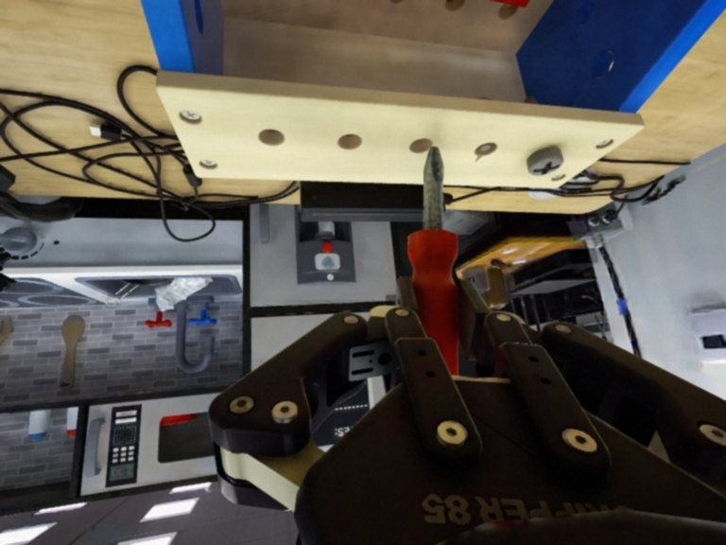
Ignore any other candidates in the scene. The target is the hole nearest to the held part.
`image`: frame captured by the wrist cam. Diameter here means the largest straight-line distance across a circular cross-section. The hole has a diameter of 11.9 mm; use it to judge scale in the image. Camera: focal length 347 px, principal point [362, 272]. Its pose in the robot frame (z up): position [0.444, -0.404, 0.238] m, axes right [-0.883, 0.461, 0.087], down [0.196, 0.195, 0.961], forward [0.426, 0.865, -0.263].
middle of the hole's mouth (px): [421, 146]
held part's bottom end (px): [434, 148]
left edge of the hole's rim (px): [410, 148]
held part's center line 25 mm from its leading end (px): [433, 189]
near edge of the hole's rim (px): [419, 139]
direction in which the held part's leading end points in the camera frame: [0.07, -0.97, 0.25]
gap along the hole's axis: 4 mm
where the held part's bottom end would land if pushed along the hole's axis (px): [433, 141]
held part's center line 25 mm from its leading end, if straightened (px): [440, 189]

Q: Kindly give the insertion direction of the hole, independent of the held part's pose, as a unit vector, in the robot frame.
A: [0.00, 0.00, -1.00]

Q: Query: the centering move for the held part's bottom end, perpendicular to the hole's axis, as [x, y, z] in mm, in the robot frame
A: [6.9, 0.1, 0.0]

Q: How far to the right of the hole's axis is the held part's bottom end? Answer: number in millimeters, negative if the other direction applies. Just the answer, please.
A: 7

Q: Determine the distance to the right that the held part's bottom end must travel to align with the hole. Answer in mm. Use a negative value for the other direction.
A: -7

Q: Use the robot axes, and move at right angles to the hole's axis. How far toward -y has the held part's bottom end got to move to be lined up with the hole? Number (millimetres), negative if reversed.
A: 0

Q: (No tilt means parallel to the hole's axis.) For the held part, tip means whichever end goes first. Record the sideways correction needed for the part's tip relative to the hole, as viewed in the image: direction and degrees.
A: Left, 9°

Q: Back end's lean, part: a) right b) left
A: b

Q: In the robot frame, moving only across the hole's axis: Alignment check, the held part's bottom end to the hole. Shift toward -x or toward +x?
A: +x

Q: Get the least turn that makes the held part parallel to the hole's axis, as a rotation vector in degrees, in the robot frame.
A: [-3, -8, 0]
